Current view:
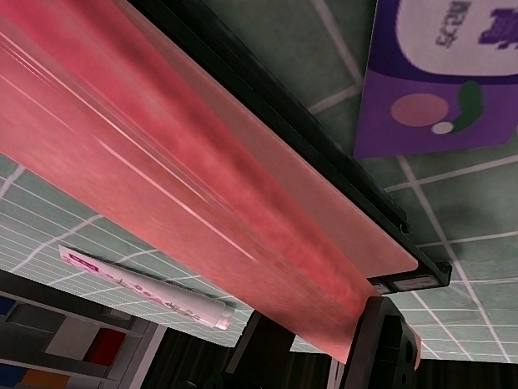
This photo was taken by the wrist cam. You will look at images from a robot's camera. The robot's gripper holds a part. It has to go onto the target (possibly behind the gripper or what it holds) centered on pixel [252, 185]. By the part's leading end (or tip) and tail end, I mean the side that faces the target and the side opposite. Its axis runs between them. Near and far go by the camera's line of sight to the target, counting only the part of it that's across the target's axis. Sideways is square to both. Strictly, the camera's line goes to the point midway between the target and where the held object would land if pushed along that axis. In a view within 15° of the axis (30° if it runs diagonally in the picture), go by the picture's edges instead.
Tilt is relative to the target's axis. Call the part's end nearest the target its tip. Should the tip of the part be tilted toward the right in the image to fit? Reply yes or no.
no

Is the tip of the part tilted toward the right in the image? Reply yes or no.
yes

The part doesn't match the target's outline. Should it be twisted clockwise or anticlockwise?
anticlockwise

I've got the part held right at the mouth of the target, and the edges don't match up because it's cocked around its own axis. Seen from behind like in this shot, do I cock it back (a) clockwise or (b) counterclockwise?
b

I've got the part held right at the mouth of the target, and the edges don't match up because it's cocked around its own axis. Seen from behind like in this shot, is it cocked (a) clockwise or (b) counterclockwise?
a

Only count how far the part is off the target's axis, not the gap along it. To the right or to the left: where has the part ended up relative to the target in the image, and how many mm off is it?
To the right, 9 mm

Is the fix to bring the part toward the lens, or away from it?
Away from the lens, 11 mm.
